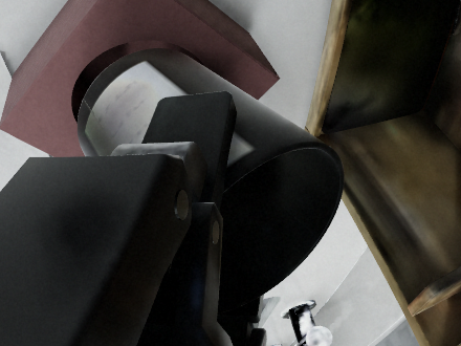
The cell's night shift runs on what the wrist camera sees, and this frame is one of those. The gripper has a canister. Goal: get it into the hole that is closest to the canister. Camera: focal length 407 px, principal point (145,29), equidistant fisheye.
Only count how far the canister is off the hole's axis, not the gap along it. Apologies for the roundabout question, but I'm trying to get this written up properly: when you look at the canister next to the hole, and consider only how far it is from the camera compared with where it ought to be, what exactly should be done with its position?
Move it farther from the camera

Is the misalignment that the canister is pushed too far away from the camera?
No

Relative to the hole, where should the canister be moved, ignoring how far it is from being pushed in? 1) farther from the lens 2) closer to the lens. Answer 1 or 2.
1

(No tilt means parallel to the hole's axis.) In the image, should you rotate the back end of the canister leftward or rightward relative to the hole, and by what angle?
Leftward, 18°

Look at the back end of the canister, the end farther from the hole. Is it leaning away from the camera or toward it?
Toward it
